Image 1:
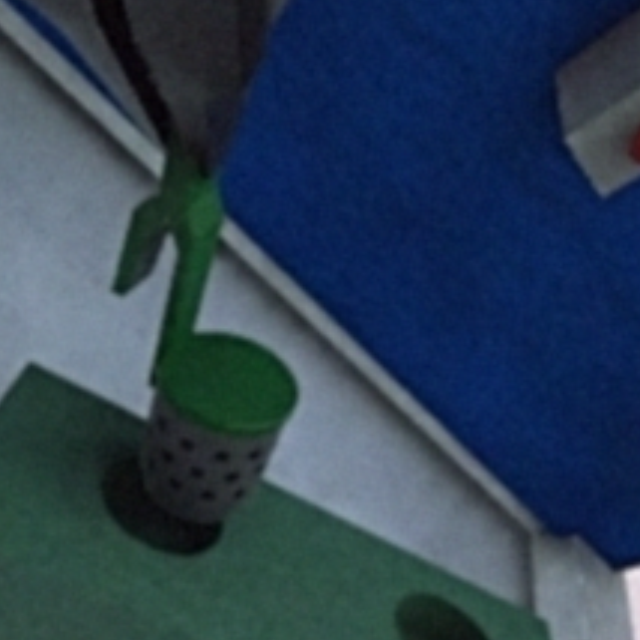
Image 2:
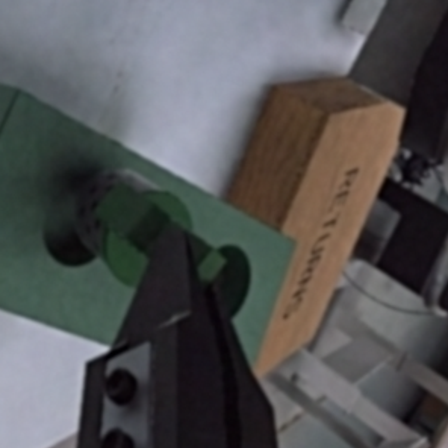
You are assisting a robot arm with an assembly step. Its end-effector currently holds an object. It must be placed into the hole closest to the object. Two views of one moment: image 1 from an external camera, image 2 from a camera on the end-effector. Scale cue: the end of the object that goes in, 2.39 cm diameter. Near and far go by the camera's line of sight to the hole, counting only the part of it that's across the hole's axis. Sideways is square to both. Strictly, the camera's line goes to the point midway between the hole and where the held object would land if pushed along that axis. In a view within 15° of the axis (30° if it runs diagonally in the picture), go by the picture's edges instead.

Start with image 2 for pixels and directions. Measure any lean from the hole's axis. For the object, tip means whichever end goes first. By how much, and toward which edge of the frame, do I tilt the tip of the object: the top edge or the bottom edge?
8° toward the bottom edge

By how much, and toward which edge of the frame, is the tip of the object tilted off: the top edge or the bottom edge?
8° toward the top edge

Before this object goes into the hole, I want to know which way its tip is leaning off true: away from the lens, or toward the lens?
Away from the lens

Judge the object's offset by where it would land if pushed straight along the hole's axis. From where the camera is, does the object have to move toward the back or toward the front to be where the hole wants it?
front

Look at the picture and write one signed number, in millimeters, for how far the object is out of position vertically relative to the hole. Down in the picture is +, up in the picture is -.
-6 mm
